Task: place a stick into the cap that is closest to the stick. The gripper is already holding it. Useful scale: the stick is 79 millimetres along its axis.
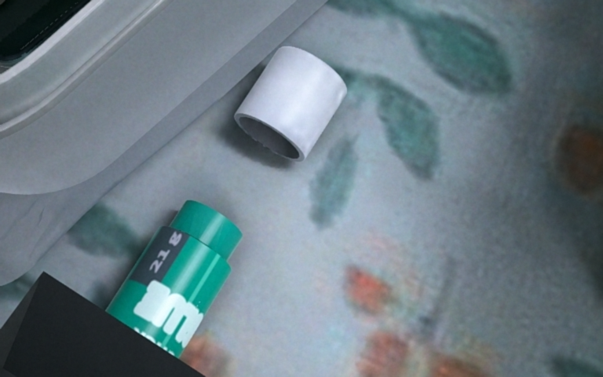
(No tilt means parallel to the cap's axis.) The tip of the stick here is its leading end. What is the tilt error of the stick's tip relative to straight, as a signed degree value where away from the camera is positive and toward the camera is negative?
+5.6°
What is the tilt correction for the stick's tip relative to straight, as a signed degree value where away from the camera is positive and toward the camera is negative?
-5.6°
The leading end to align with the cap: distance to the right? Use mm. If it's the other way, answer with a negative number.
1
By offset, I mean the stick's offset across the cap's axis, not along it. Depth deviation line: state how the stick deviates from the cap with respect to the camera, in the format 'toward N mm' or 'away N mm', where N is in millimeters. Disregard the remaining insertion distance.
away 3 mm
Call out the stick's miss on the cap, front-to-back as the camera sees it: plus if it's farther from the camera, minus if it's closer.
+3 mm
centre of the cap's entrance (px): x=269, y=138
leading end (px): x=213, y=219
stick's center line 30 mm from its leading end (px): x=158, y=308
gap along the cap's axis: 28 mm
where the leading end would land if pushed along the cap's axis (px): x=266, y=139
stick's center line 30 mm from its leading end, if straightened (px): x=156, y=308
